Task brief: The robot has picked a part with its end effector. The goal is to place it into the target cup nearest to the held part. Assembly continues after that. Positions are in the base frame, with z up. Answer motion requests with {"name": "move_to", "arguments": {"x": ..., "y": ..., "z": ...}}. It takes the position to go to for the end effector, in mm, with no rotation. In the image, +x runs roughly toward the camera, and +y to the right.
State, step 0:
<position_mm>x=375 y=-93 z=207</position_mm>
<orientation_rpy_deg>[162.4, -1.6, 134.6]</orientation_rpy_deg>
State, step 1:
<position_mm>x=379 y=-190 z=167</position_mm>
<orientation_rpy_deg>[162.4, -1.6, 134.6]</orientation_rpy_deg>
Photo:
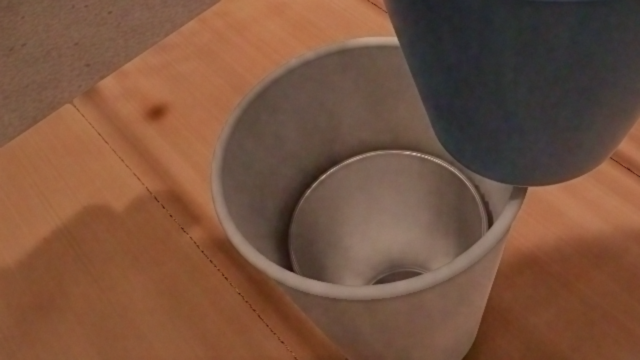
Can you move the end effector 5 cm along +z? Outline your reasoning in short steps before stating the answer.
Now at x=379 y=-190 z=167
Move by x=0 y=0 z=50
x: 379 + 0 = 379
y: -190 + 0 = -190
z: 167 + 50 = 217
Answer: {"name": "move_to", "arguments": {"x": 379, "y": -190, "z": 217}}
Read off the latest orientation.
[162.4, -1.6, 134.6]
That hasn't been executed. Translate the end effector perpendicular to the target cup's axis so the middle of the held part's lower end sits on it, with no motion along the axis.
{"name": "move_to", "arguments": {"x": 380, "y": -235, "z": 167}}
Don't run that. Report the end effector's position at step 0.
x=375 y=-93 z=207
